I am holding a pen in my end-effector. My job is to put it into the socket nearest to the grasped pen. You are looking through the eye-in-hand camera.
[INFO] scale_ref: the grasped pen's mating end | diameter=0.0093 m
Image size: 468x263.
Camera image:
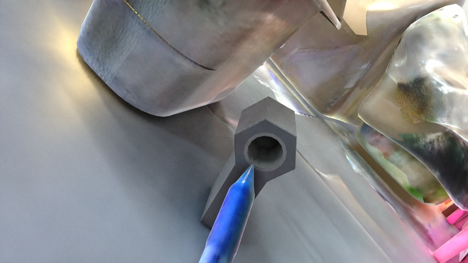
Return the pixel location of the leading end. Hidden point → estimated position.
(252, 165)
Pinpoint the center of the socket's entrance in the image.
(265, 152)
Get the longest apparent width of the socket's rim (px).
36 px
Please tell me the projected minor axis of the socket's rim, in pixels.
32 px
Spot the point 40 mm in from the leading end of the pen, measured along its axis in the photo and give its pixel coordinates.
(225, 238)
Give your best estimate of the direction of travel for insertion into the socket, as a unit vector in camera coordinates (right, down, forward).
[0.12, -0.36, 0.93]
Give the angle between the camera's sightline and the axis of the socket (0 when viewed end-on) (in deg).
24°
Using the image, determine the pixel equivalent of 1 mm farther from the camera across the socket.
2.3
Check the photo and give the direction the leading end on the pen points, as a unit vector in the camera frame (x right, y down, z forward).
[0.24, -0.48, 0.84]
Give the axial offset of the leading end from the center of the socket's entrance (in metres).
0.0012 m
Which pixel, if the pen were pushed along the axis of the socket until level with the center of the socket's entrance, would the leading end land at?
(252, 163)
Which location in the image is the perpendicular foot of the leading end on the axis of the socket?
(264, 153)
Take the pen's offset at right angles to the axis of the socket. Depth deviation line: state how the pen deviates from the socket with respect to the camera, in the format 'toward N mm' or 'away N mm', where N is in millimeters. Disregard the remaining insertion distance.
away 5.7 mm
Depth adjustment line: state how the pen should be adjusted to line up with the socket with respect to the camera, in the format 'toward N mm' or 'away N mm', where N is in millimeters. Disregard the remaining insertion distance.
toward 5.7 mm
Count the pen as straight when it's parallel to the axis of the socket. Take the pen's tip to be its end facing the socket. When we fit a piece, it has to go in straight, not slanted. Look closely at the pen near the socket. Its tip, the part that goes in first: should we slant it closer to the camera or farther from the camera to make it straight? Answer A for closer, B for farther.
B
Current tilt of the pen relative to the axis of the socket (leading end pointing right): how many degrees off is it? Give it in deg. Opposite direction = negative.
6
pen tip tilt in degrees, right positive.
6
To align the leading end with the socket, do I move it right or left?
right
